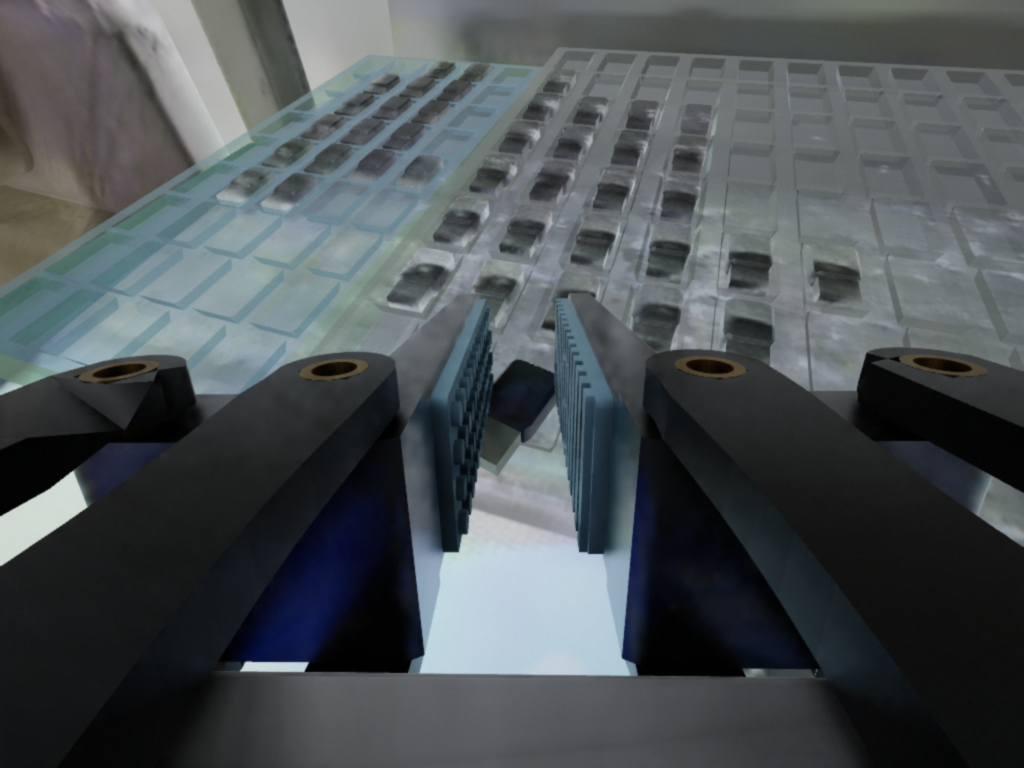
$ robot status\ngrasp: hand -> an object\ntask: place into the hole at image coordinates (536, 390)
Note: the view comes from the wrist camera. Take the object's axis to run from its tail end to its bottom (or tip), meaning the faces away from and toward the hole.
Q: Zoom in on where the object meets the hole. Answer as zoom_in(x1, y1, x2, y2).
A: zoom_in(260, 220, 710, 670)
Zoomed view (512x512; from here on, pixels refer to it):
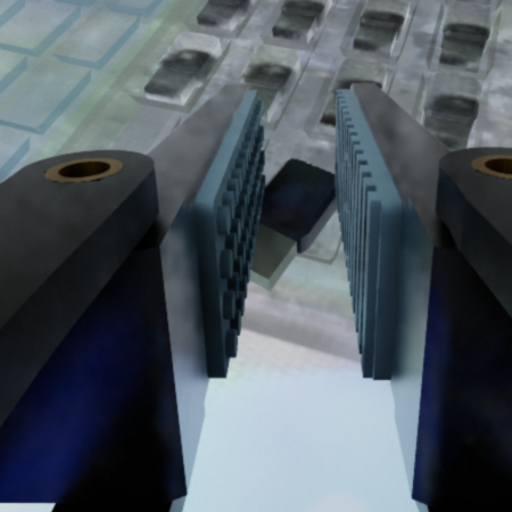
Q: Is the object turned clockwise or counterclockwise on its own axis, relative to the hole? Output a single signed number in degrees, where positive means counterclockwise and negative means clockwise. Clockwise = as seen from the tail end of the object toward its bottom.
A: -14
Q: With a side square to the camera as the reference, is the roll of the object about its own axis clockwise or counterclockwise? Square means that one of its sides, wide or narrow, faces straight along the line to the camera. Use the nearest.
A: clockwise
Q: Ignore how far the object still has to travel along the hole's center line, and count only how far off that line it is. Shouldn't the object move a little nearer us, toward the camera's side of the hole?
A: No
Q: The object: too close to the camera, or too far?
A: Too close
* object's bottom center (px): [284, 230]
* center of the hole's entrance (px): [315, 194]
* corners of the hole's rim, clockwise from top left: [298, 139], [369, 153], [335, 261], [253, 240]
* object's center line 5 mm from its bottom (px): [283, 215]
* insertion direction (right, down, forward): [0.05, 0.64, 0.77]
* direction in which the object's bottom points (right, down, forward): [0.04, 0.65, 0.76]
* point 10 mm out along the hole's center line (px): [314, 167]
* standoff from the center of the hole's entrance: 0.010 m
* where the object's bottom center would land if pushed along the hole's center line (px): [286, 255]
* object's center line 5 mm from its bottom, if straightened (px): [283, 216]
